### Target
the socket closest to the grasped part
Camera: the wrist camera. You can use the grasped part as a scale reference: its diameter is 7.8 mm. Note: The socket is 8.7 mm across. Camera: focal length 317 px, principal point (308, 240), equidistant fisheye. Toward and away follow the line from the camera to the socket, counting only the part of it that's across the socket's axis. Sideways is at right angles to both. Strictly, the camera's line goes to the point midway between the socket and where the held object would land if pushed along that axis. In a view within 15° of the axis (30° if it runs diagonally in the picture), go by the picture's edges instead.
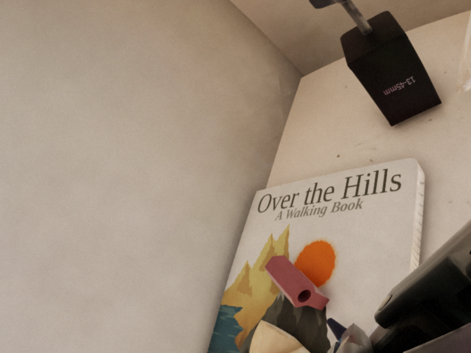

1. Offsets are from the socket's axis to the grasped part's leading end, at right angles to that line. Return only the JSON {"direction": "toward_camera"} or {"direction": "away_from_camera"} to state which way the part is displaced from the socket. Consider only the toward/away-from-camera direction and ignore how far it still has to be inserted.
{"direction": "toward_camera"}
